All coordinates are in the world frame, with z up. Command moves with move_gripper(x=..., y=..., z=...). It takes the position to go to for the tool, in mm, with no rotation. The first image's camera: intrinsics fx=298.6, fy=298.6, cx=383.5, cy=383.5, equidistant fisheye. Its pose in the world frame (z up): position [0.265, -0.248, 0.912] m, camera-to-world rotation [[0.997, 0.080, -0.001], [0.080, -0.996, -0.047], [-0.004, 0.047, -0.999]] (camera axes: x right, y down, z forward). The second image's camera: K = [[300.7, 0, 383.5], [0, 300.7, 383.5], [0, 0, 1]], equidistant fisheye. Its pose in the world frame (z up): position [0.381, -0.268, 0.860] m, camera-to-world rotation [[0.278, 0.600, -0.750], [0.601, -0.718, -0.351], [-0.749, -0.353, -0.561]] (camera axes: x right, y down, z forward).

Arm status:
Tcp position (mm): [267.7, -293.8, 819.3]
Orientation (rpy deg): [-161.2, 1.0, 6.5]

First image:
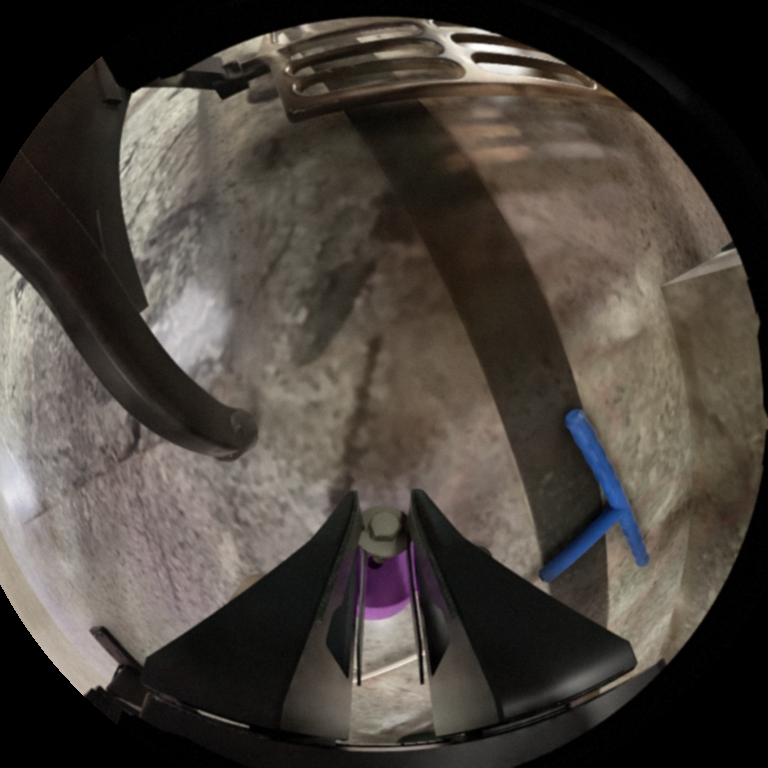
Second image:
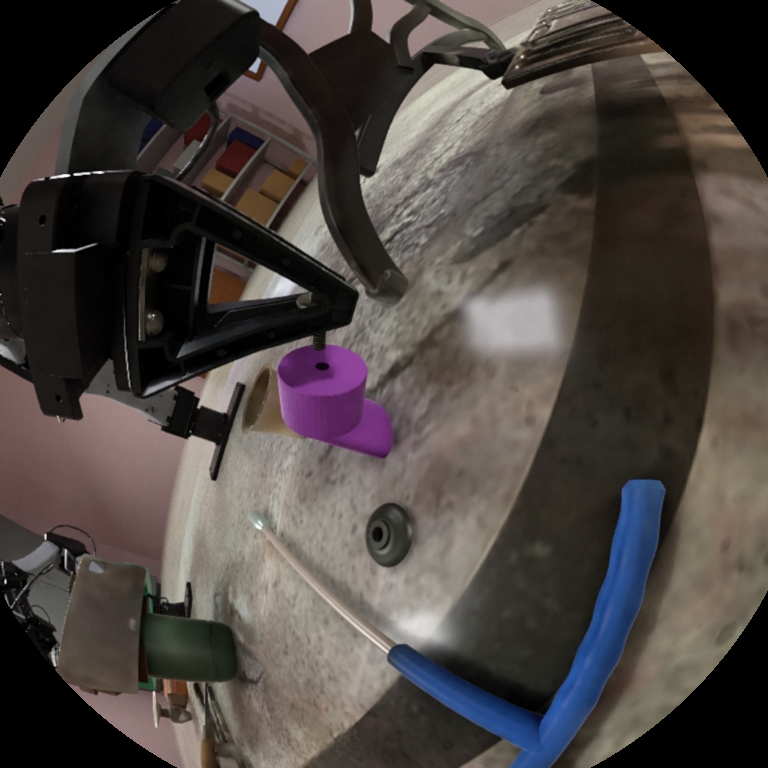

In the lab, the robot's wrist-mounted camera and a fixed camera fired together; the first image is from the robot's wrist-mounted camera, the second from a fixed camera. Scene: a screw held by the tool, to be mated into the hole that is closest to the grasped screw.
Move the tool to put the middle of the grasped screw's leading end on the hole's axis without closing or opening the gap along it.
move_gripper(x=266.2, y=-292.8, z=817.7)

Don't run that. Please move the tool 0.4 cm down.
move_gripper(x=267.7, y=-293.8, z=815.3)
